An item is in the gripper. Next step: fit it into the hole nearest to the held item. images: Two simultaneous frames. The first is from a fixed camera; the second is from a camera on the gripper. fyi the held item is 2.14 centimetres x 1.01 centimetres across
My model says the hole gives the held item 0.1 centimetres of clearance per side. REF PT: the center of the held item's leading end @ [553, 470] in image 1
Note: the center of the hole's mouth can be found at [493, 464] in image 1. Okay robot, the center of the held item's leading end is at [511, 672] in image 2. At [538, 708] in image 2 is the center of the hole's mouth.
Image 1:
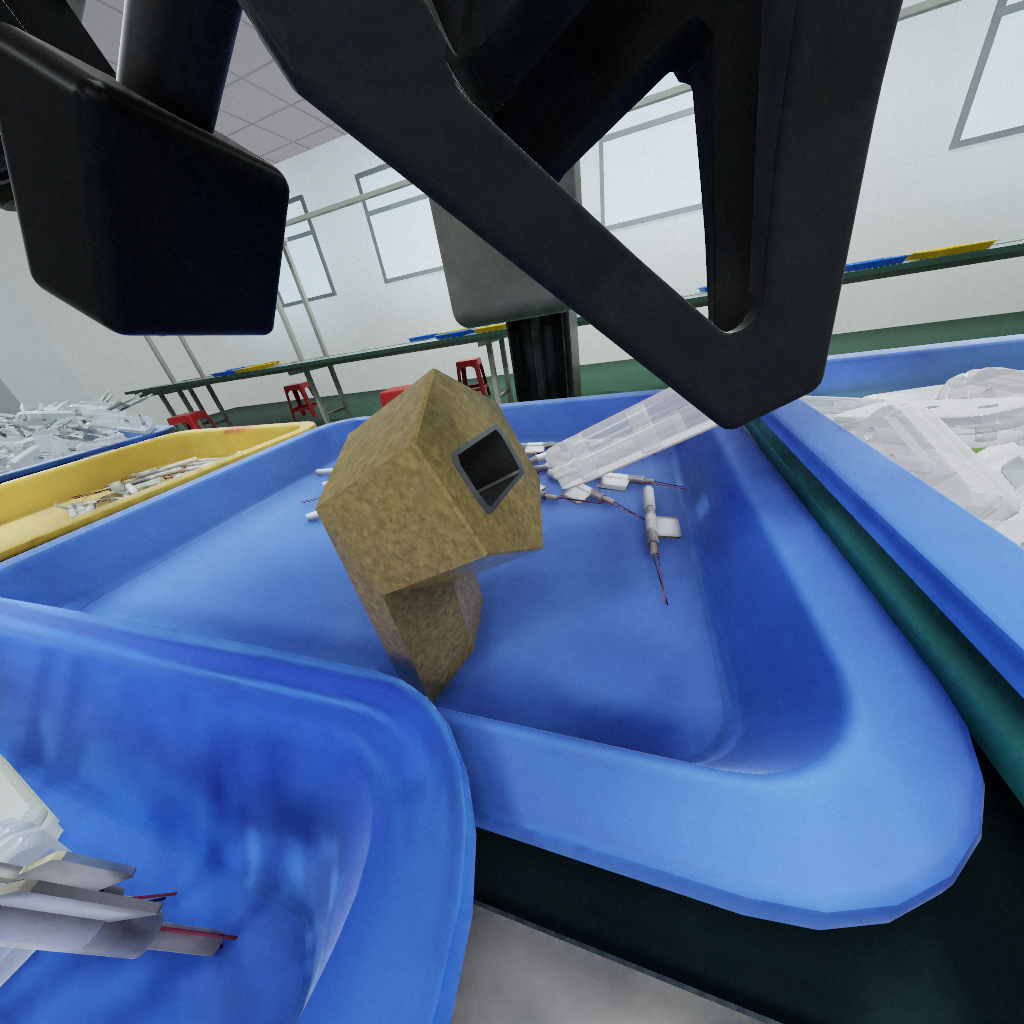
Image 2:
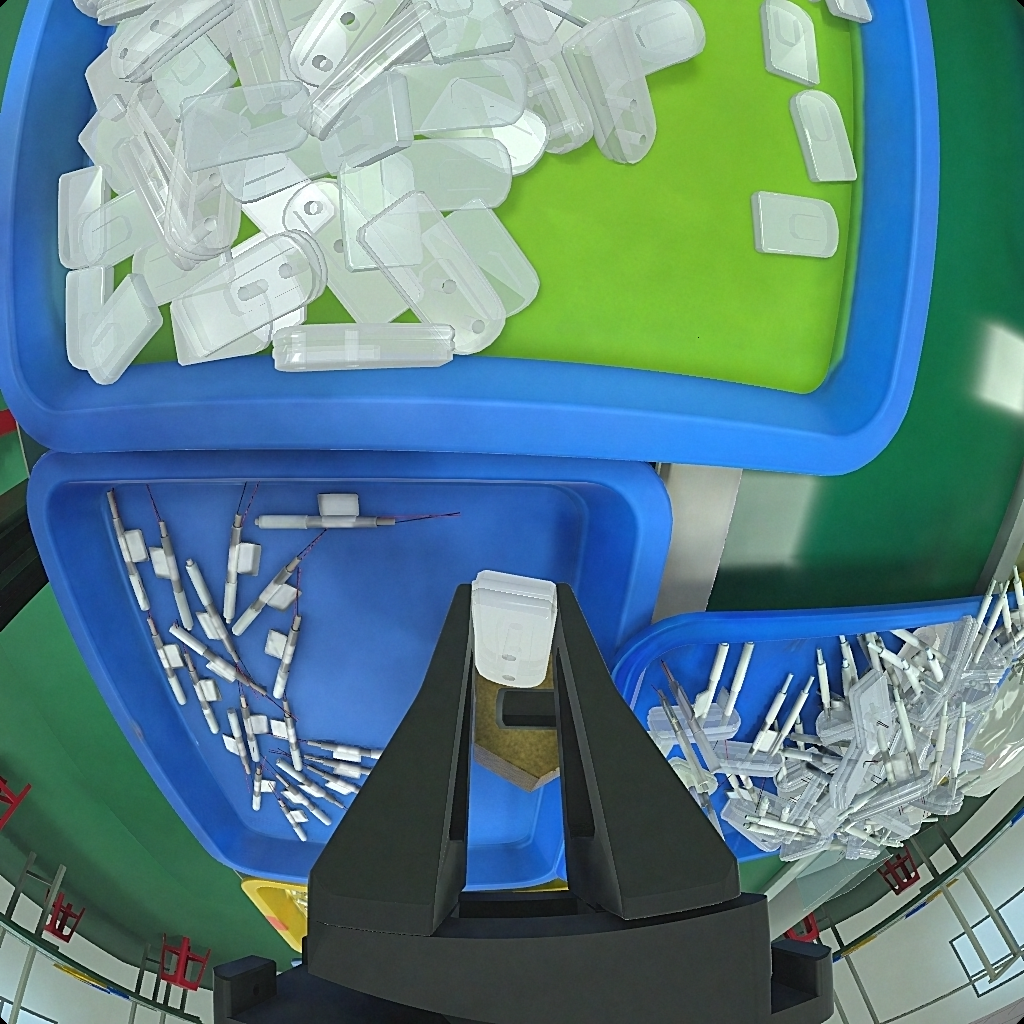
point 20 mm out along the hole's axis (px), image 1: [572, 422]
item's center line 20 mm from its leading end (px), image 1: [634, 433]
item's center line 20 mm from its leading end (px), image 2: [512, 645]
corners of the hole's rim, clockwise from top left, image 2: [502, 690], [573, 692], [575, 726], [502, 725]
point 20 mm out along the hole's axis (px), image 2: [546, 687]
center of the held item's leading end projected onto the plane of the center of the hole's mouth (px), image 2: [510, 682]
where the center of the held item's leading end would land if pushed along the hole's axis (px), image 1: [525, 484]
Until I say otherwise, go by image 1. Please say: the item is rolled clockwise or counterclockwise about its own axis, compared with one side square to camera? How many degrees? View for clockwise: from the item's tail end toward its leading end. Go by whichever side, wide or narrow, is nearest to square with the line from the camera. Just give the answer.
1.0° counterclockwise
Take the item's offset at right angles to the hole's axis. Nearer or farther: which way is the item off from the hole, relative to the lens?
Farther
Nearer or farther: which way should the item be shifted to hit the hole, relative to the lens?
Nearer
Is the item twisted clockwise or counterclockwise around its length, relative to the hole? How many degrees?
11.5° clockwise
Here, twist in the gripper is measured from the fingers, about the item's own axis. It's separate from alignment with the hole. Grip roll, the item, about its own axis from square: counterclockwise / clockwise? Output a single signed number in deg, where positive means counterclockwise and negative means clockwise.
-13.1
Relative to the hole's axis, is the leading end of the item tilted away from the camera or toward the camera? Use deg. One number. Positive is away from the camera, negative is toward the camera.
-3.6
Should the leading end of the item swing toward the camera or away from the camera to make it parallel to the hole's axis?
away
